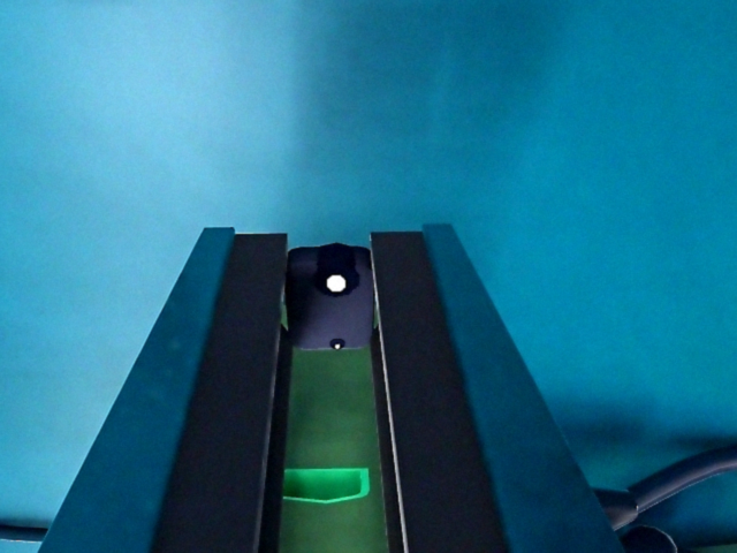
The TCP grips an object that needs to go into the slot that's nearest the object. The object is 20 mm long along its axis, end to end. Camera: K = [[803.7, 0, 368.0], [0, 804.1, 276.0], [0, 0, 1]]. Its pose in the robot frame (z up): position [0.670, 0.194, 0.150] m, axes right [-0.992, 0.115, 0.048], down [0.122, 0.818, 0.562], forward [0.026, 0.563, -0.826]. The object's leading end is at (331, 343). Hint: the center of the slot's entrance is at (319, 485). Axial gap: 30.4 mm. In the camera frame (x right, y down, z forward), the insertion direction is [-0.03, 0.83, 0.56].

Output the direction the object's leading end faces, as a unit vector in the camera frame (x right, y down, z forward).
[-0.02, 0.71, 0.70]
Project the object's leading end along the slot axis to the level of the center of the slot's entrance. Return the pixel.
(330, 476)
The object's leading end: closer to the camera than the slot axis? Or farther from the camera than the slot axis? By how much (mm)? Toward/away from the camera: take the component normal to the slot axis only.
2 mm farther
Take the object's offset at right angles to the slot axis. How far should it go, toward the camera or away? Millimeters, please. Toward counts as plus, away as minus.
+2 mm
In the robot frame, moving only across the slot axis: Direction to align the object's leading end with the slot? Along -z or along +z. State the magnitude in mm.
2 mm +z
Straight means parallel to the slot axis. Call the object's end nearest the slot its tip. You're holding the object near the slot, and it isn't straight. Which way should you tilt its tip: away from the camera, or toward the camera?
toward
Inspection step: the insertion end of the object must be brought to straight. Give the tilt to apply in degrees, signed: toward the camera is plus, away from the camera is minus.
10.5°
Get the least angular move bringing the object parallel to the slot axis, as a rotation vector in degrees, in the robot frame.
[10, -2, -1]
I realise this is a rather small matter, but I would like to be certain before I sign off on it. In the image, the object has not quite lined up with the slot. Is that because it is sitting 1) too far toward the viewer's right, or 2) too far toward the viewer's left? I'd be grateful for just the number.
1
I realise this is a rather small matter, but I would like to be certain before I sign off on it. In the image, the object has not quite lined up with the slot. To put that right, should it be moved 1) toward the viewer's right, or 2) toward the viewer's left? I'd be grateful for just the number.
2
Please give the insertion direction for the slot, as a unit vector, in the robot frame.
[0.15, 0.99, 0.00]
